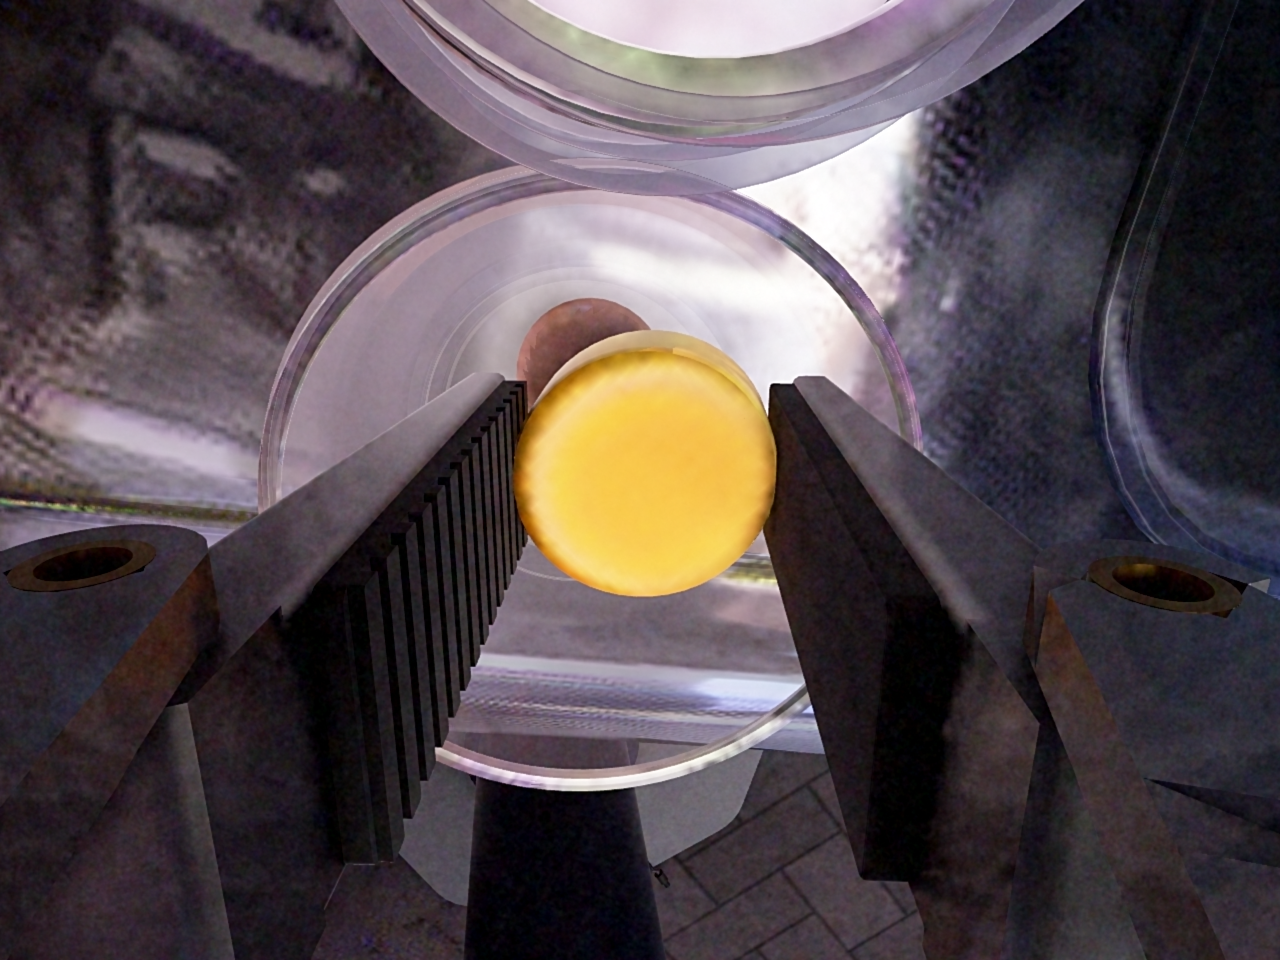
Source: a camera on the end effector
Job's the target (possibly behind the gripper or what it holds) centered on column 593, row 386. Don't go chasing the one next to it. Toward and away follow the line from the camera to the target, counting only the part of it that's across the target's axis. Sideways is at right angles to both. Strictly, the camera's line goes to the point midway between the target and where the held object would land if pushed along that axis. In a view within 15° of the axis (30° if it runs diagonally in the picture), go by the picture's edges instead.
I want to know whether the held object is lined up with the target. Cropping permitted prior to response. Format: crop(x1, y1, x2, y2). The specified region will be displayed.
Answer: crop(490, 250, 810, 570)
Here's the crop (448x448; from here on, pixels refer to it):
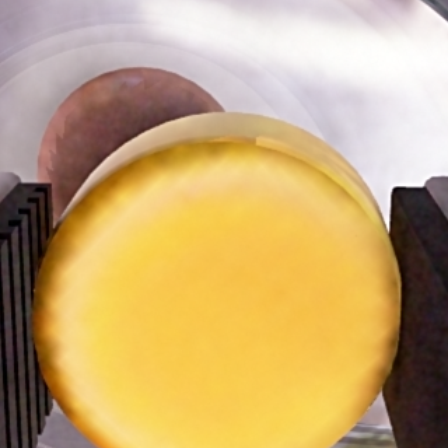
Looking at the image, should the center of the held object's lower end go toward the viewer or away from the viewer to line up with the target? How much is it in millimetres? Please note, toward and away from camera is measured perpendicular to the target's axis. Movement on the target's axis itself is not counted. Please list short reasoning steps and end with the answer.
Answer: Leading end at [220, 276], target at [144, 190]
Gap along the axis ≈ 23.0 mm
Pushed straight on, it lands at [191, 214]
Its miss has a component of 39.5 px away from the viewer
Scale that way ≈ 8.64 px/mm
Offset = 39.5 / 8.64 = 4.6 mm
So: toward, 4.6 mm
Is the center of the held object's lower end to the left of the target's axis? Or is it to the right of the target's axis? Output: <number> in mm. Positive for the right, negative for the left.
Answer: +3.9
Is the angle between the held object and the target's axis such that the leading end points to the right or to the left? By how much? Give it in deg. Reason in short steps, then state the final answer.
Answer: Leading end at [220, 276]
10 mm back along its center line: [219, 311]
If it were straight, that would be at [236, 310]
The difference has a component of 15.7 px to the left
At about 11.46 px/mm, that's 15.7 / 11.46 = 1.4 mm
Its back end leans asin(1.4 / 10) = 8° that way, so its leading end points to the right
So: right, 8 degrees
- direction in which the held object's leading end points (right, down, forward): [0.01, -0.34, 0.94]
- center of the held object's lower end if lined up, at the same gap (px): [164, 248]
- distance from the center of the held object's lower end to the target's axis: 6.0 mm
